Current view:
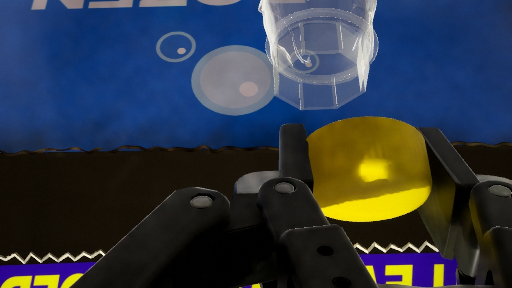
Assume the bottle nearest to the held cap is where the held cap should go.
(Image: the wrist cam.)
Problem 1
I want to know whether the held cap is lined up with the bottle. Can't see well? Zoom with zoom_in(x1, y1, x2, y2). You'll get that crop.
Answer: zoom_in(200, 0, 460, 260)
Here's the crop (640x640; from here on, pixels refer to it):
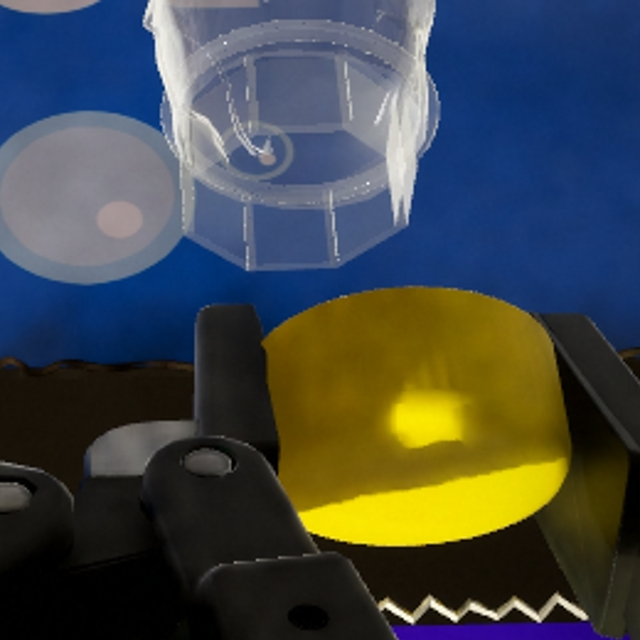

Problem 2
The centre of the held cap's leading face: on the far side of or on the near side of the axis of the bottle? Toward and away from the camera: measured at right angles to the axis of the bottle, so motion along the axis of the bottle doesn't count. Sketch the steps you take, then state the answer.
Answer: Leading end at (398, 368), bottle at (297, 202)
Gap along the axis ≈ 22.7 mm
Pushed straight on, it lands at (380, 214)
Its miss has a component of 21.3 px to the far side
Scale that way ≈ 4.97 px/mm
Offset = 21.3 / 4.97 = 4.3 mm
Final answer: far side

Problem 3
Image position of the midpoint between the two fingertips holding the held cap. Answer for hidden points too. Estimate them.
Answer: (384, 374)

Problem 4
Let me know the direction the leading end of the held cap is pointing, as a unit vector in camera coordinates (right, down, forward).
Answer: [0.00, -0.85, 0.53]

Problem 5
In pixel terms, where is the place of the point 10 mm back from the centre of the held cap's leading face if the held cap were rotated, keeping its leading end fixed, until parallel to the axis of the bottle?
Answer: (408, 443)

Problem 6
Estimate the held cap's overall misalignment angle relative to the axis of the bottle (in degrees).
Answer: 0
